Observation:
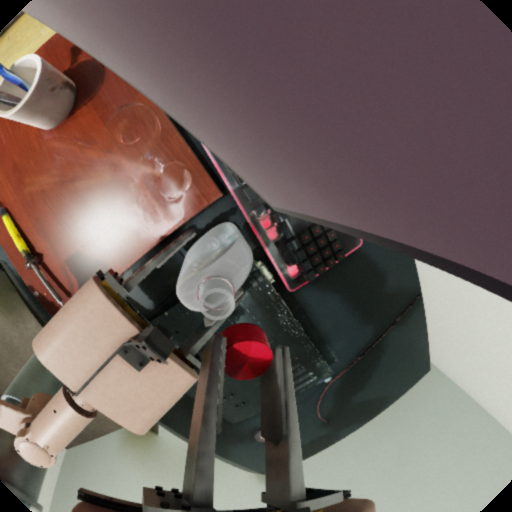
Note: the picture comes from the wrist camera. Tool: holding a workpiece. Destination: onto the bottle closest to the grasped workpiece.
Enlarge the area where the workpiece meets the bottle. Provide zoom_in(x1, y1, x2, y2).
zoom_in(170, 240, 300, 370)
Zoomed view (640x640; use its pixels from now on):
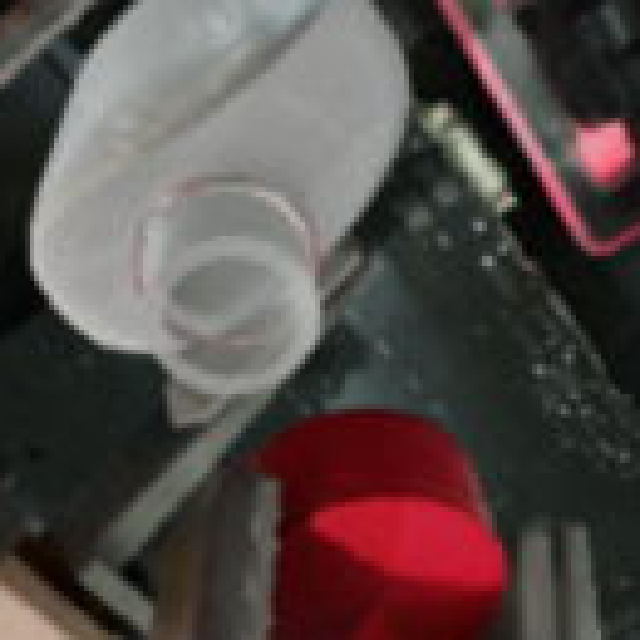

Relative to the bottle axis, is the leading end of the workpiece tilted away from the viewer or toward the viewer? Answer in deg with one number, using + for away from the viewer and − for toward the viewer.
0

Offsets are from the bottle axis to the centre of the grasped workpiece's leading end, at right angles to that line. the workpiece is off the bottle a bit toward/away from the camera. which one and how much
away, 14 mm
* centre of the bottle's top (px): [231, 318]
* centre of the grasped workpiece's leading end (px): [356, 509]
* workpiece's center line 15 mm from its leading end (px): [375, 586]
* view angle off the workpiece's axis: 38°
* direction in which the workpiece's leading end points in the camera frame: [-0.20, -0.28, 0.94]
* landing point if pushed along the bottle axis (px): [325, 391]
